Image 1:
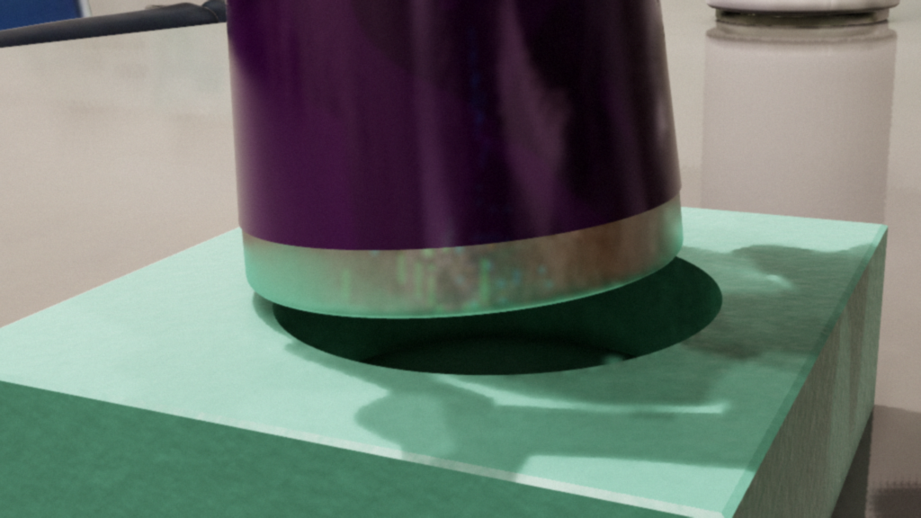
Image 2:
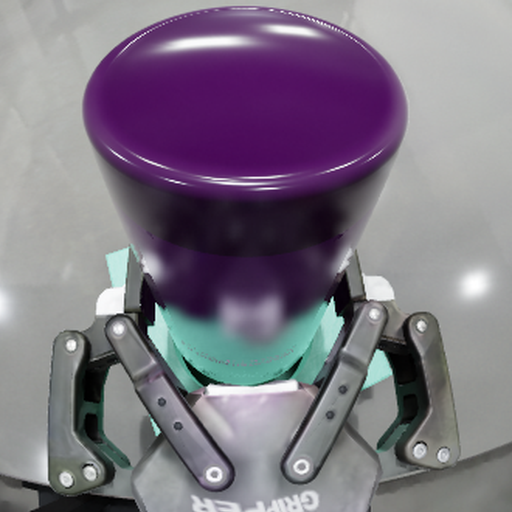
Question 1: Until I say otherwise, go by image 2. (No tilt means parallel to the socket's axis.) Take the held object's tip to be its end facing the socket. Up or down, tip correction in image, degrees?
Up 5°

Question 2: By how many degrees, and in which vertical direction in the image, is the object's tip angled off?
5° down

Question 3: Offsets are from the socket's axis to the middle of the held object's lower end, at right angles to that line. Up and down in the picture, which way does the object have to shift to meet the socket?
Down

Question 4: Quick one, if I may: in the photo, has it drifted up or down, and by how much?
Up, 8 mm
